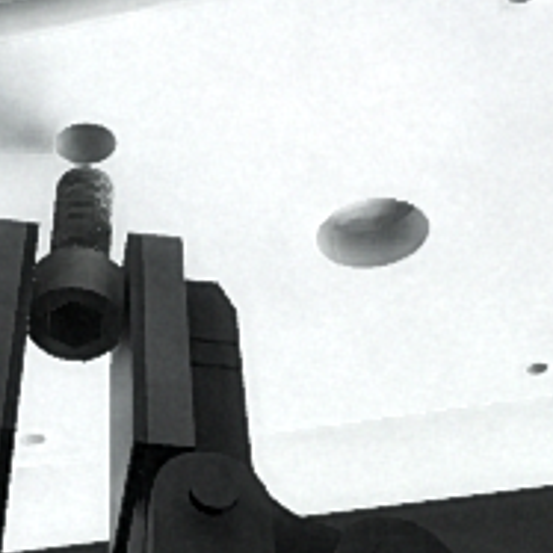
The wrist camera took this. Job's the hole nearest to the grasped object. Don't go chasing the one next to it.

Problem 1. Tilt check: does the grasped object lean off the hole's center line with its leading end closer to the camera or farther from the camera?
Farther

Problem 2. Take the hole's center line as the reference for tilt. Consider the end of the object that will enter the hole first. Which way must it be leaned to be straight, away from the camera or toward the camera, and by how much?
Toward the camera, 13°

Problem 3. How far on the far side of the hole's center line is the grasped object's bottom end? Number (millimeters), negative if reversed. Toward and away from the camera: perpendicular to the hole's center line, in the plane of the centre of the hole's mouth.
0.2
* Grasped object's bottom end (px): (85, 189)
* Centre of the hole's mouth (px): (85, 144)
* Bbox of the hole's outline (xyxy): [54, 123, 115, 164]
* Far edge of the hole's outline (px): (85, 164)
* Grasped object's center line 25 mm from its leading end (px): (75, 308)
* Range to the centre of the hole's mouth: 20.9 cm
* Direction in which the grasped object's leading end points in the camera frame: [0.08, -0.56, 0.82]
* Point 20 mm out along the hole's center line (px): (88, 254)
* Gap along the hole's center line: 8.3 mm
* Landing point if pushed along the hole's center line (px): (84, 145)
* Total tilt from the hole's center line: 13°
